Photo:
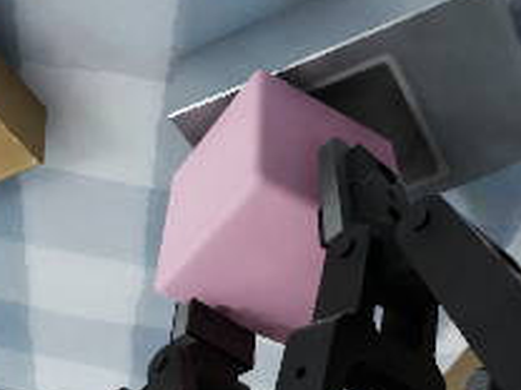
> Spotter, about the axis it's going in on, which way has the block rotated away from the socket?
Counterclockwise
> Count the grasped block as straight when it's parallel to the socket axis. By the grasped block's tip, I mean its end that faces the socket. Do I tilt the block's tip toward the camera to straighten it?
Yes.
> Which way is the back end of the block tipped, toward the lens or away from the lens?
Toward the lens
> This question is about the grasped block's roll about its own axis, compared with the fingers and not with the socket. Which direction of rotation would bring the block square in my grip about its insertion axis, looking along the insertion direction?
Clockwise
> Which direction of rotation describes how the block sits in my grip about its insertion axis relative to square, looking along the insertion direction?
Counterclockwise
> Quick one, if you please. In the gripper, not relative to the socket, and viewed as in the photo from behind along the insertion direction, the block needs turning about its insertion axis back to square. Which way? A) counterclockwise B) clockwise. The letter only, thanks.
B
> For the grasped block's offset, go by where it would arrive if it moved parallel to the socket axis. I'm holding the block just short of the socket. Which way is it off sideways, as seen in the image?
Left.
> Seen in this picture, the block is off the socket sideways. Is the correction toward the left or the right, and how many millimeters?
Toward the right, 18.1 mm
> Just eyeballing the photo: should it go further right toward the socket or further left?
It should go further right.
